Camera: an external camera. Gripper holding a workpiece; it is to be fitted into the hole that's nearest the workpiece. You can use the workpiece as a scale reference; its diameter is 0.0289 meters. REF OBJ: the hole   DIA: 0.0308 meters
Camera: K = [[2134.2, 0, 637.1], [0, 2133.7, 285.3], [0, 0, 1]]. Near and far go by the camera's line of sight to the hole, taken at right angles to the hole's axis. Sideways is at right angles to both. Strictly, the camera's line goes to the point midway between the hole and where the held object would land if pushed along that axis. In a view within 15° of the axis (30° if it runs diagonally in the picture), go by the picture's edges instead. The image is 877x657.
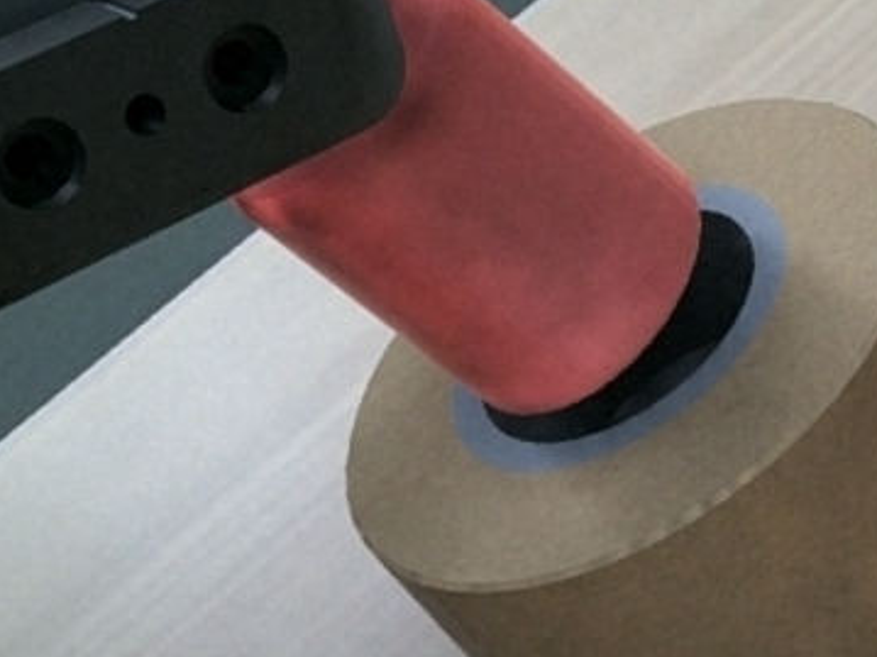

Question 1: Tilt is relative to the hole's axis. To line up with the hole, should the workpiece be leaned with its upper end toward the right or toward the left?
Its upper end should be leaned toward the right.
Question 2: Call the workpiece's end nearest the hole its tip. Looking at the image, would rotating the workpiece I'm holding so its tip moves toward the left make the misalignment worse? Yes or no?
No
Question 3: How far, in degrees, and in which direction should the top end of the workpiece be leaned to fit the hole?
11° to the right
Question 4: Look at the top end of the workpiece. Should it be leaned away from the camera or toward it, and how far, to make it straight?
Away from the camera, 4 degrees
